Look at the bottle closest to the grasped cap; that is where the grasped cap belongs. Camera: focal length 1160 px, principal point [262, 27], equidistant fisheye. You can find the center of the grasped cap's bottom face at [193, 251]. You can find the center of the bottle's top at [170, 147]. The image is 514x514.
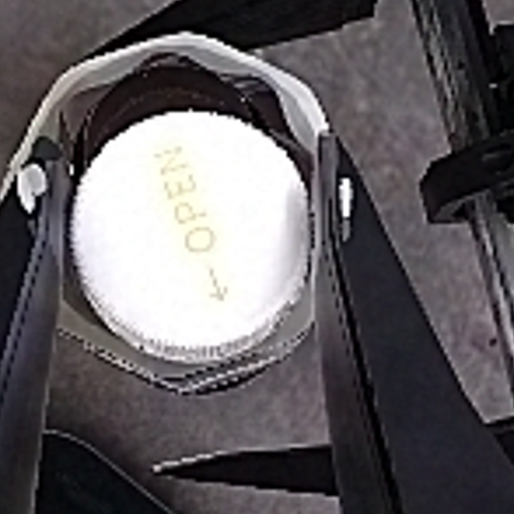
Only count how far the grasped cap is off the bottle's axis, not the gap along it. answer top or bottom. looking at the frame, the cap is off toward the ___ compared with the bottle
bottom
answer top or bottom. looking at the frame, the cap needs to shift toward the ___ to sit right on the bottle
top
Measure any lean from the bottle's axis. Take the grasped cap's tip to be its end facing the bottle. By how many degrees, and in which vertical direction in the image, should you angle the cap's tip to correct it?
4.3° up
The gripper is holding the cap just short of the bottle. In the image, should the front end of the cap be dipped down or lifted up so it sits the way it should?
up
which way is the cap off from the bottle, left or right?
right
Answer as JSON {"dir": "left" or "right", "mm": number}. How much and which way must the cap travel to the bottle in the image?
{"dir": "left", "mm": 3.4}
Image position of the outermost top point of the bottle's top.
[172, 61]
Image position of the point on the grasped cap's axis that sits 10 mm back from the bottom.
[191, 234]
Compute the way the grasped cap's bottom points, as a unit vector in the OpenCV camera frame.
[-0.04, 0.39, 0.92]
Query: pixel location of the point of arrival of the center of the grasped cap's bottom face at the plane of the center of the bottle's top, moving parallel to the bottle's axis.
[193, 254]
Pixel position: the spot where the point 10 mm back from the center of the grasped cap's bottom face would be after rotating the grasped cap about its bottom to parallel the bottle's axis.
[191, 240]
